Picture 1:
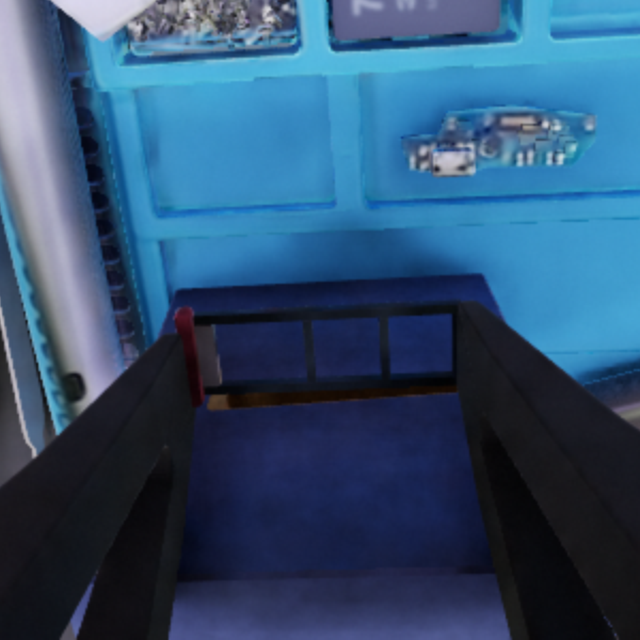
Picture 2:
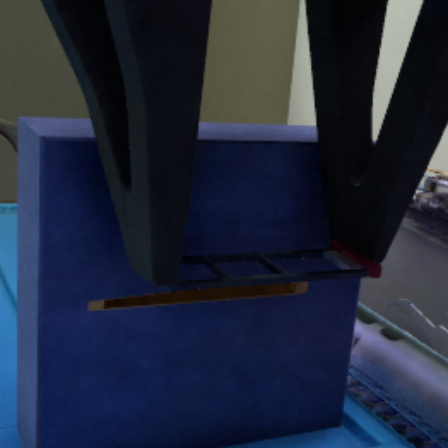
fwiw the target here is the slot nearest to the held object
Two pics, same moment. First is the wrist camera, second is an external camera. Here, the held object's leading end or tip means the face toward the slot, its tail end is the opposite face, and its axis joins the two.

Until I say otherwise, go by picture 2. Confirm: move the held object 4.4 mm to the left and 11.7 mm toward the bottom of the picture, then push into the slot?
Yes. It's already straight, so go ahead.
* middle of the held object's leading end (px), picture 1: (324, 397)
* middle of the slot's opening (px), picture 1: (344, 396)
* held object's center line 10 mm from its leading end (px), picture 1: (319, 341)
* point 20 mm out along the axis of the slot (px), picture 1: (338, 296)
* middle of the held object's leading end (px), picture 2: (246, 250)
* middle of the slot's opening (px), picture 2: (205, 292)
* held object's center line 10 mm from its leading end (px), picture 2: (269, 267)
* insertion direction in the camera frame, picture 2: [-0.46, -0.30, 0.83]
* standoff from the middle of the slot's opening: 10.7 mm
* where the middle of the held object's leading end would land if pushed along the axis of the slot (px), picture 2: (224, 234)
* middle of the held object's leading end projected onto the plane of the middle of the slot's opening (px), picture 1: (328, 453)
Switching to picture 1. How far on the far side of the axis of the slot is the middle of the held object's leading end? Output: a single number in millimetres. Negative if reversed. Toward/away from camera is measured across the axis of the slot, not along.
-12.1
